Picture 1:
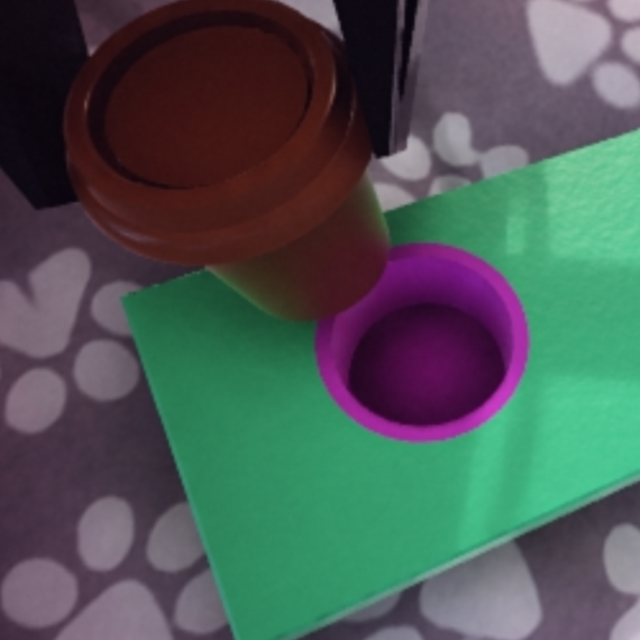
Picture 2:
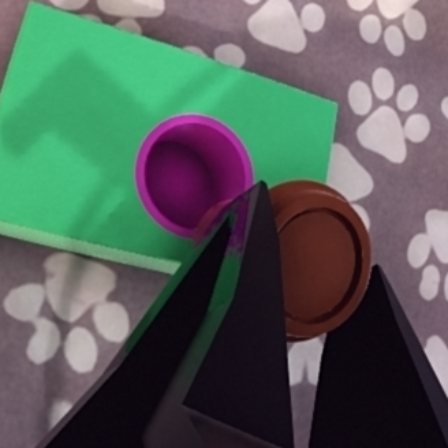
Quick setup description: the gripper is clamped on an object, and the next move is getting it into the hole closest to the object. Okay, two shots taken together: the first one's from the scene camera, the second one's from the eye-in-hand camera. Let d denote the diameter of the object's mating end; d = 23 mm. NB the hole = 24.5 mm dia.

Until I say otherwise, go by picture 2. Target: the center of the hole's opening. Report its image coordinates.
(196, 175)
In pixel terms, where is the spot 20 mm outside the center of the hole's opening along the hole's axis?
(231, 159)
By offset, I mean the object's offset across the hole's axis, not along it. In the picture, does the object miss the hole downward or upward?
It misses downward in the picture.
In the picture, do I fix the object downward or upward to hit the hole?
Fix it upward in the picture.
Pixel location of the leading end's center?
(230, 243)
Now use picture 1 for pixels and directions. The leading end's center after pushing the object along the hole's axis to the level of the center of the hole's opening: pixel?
(323, 271)
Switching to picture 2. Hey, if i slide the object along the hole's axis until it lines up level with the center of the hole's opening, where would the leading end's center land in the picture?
(222, 245)
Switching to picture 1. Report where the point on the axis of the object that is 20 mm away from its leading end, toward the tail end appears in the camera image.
(254, 168)
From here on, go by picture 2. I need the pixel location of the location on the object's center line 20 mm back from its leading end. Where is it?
(280, 256)
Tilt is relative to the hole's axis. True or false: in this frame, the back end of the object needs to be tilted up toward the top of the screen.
True
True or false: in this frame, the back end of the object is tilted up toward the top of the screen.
False
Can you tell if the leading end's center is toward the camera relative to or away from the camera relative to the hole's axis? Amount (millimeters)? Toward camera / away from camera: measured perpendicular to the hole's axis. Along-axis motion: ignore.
1 mm away
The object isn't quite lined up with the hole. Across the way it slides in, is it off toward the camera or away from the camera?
away
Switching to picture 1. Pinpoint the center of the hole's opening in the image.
(424, 338)
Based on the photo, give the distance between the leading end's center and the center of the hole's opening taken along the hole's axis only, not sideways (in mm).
5
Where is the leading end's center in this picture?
(318, 257)
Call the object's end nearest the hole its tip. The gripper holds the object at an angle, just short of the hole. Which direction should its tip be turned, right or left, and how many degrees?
Left, 9 degrees
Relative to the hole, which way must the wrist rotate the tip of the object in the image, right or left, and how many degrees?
Left, 9 degrees
